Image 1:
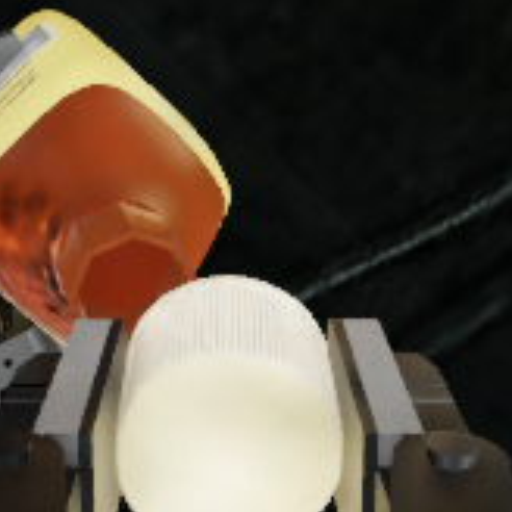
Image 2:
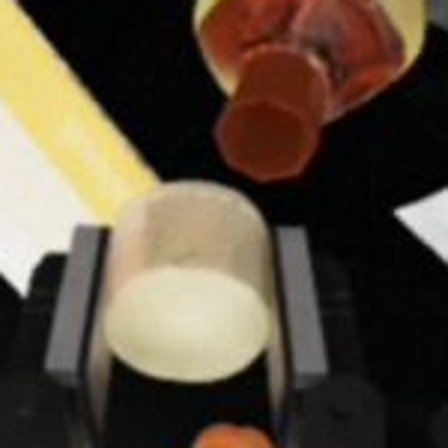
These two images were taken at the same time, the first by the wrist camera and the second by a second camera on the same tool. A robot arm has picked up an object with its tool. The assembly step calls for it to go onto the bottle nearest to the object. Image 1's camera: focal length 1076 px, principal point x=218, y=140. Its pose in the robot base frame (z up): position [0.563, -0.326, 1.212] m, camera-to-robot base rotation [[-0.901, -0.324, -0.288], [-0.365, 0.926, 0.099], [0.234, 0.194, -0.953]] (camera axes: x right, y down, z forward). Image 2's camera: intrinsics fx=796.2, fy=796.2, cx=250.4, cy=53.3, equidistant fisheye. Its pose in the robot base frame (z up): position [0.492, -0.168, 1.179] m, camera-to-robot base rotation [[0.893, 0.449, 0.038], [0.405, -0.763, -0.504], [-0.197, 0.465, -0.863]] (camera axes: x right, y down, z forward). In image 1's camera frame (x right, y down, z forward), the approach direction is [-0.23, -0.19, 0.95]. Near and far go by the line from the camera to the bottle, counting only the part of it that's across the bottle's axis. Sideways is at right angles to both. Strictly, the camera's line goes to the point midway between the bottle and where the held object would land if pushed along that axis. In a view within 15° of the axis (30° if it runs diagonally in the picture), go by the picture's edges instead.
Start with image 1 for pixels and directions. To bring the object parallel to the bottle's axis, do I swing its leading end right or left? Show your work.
Leading end at x=229, y=369
20 mm back along its center line: x=230, y=438
If it were straight, that would be at x=266, y=429
The difference has a component of 36.2 px left
At about 7.6 px/mm, that's 36.2 / 7.6 = 4.8 mm
Its rear end leans asin(4.8 / 20) = 14° that way, so its leading end points right
Final answer: left
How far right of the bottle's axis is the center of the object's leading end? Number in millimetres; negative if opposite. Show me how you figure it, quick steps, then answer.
Leading end at x=229, y=369, bottle at x=135, y=295
Gap along the axis ≈ 37.1 mm
Pushed straight on, it lands at x=180, y=289
Its miss has a component of 42.7 px right
Scale that way ≈ 5.53 px/mm
Offset = 42.7 / 5.53 = 7.7 mm
Final answer: 7.7
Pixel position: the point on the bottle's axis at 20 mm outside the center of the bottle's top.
x=154, y=336
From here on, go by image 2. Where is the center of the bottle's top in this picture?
x=264, y=139
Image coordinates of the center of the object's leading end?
x=188, y=238
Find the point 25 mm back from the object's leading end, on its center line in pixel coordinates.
x=186, y=328
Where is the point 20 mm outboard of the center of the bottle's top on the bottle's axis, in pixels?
x=247, y=191
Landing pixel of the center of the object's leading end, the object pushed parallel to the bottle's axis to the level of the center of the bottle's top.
x=229, y=136
